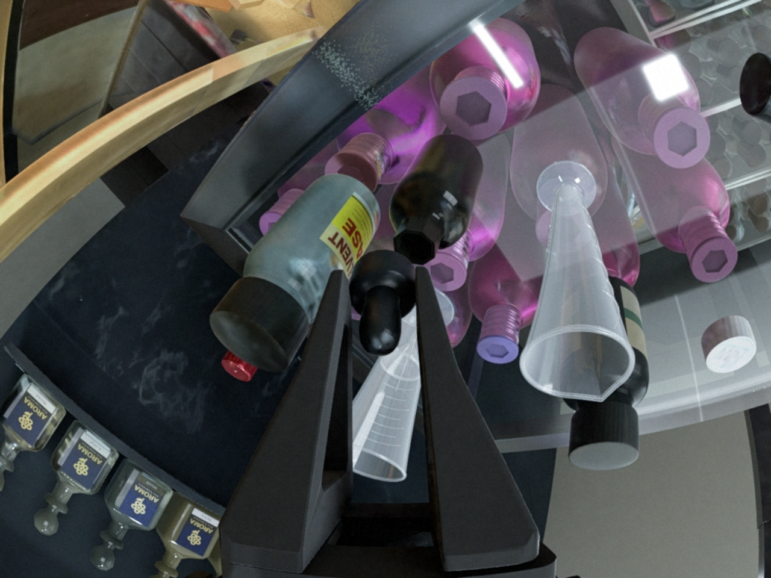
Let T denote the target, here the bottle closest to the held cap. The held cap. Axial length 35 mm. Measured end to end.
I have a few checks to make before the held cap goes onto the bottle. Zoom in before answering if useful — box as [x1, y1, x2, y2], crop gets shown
[260, 180, 480, 400]
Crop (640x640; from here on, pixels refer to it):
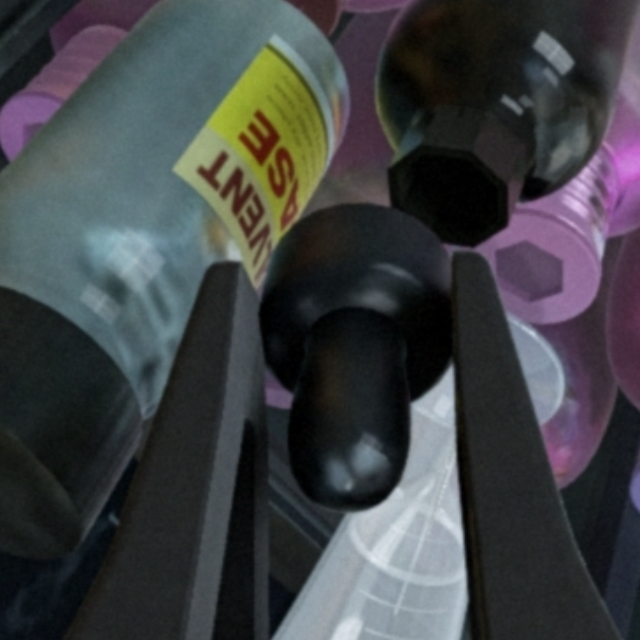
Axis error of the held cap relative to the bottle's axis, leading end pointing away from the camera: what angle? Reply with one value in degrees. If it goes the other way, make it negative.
15
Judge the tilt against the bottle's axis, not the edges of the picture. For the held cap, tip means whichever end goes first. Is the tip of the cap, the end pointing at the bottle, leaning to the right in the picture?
No
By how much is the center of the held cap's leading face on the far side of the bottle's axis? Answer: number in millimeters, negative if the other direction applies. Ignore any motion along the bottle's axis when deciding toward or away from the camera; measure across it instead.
-0.2
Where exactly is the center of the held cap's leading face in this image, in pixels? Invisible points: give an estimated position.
(360, 280)
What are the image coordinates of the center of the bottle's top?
(447, 197)
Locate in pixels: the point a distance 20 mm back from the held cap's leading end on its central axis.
(352, 388)
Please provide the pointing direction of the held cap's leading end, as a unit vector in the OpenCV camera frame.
[0.04, -0.58, 0.82]
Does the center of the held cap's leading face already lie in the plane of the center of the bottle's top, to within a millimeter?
No
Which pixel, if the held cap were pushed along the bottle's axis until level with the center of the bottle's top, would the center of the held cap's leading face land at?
(410, 179)
